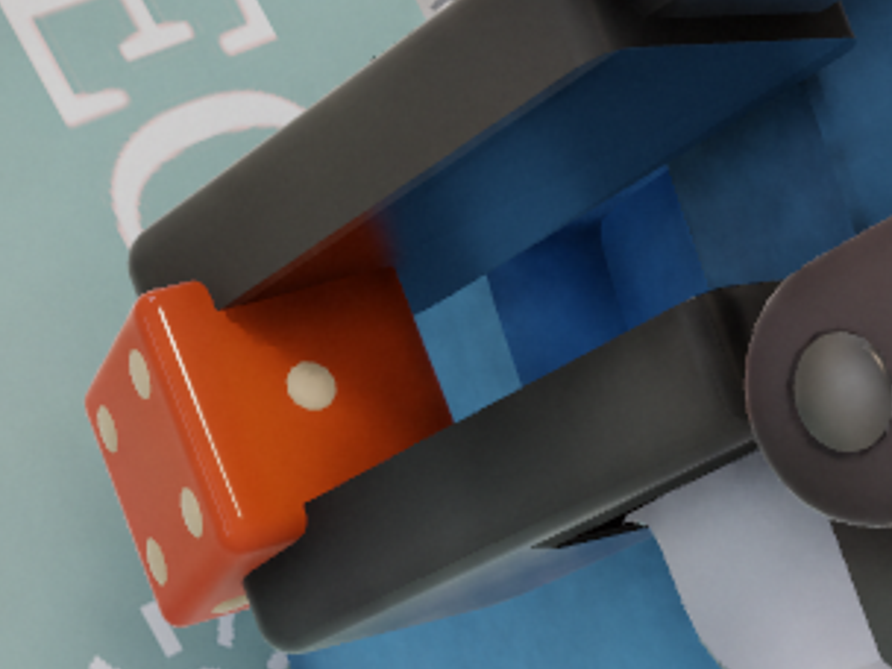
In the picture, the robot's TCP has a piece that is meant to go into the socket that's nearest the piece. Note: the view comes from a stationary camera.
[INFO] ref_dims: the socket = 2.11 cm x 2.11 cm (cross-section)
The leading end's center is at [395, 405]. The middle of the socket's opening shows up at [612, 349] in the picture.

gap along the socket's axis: 15.7 mm
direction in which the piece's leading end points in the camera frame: [0.89, -0.28, 0.37]
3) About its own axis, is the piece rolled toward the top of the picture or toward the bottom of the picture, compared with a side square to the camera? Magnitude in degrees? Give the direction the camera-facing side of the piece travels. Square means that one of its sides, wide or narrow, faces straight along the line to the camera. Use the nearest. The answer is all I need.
16° up
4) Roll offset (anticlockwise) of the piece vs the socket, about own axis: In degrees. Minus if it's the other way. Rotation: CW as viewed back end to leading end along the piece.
6
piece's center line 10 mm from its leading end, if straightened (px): [244, 439]
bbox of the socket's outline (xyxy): [474, 116, 768, 557]
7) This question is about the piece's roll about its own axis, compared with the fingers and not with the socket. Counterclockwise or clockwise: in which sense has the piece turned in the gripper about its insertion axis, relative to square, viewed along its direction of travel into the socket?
Counterclockwise
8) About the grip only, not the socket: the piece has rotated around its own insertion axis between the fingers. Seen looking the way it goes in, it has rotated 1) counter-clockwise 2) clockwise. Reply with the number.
1
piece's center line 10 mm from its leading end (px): [237, 446]
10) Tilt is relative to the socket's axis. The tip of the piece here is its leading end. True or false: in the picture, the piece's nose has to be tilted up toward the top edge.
False
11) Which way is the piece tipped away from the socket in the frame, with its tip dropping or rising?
rising
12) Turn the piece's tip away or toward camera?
away
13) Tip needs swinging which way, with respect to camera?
Away from the camera.
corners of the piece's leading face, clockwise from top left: [389, 227], [488, 480], [400, 569], [311, 337]
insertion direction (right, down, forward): [0.84, -0.25, 0.48]
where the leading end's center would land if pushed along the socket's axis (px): [614, 355]
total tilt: 7°
